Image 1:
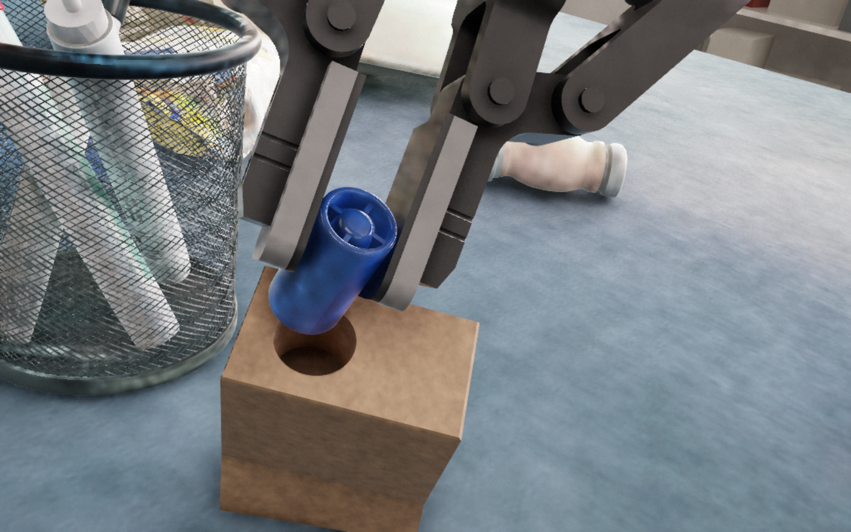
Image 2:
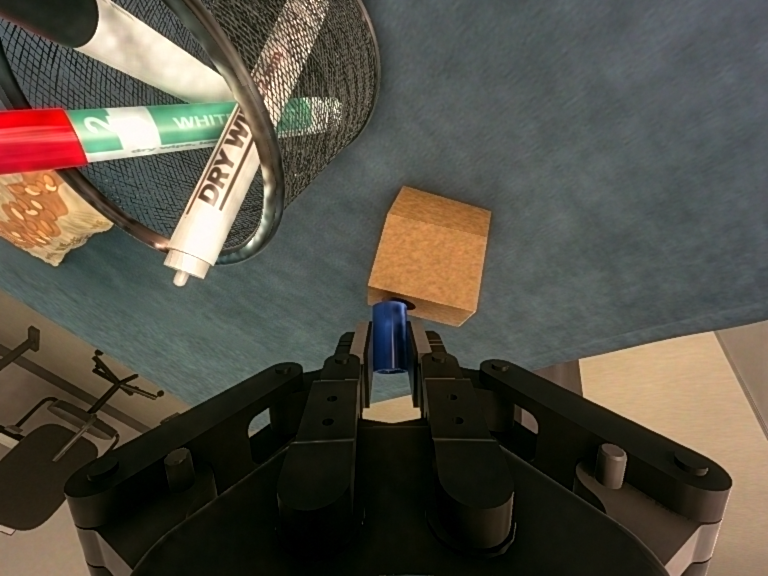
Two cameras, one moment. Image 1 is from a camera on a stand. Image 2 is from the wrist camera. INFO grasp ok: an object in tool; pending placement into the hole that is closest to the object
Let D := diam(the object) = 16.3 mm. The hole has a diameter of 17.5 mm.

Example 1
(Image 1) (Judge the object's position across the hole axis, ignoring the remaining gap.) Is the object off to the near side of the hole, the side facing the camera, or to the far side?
far

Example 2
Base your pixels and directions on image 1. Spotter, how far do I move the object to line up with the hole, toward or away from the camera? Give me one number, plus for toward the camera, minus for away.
+6.2 mm

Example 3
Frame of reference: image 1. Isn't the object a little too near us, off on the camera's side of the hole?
No

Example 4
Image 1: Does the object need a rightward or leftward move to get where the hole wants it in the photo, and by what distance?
Rightward, 3.3 mm

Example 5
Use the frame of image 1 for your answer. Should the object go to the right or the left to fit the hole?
It should go to the right.

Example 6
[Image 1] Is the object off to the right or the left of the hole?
It's off to the left.

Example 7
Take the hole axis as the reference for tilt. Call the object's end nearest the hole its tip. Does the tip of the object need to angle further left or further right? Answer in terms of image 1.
Further right
